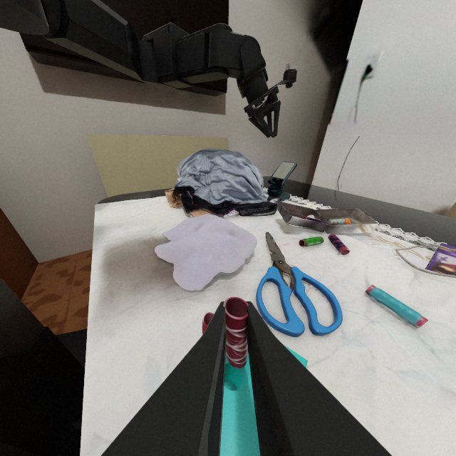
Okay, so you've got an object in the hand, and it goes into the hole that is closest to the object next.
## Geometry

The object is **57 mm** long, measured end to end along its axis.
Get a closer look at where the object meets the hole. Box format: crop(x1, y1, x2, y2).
crop(170, 290, 280, 400)
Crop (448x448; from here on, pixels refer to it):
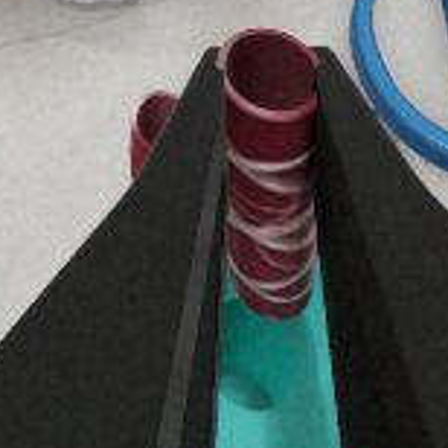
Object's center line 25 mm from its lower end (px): [270, 196]
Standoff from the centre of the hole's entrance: 11 mm
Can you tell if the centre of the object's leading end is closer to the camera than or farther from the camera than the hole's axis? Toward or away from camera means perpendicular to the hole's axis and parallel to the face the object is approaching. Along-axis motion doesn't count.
Farther
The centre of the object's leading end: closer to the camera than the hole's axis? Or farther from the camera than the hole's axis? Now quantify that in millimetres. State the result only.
8 mm farther
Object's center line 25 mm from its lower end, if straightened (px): [279, 197]
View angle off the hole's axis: 18.6°
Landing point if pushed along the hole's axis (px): [267, 301]
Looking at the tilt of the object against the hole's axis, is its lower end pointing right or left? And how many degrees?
3.2° right
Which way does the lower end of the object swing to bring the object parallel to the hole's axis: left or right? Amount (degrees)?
3.2° left
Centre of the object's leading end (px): [270, 273]
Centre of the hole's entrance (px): [248, 351]
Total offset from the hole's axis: 8 mm
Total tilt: 3.2°
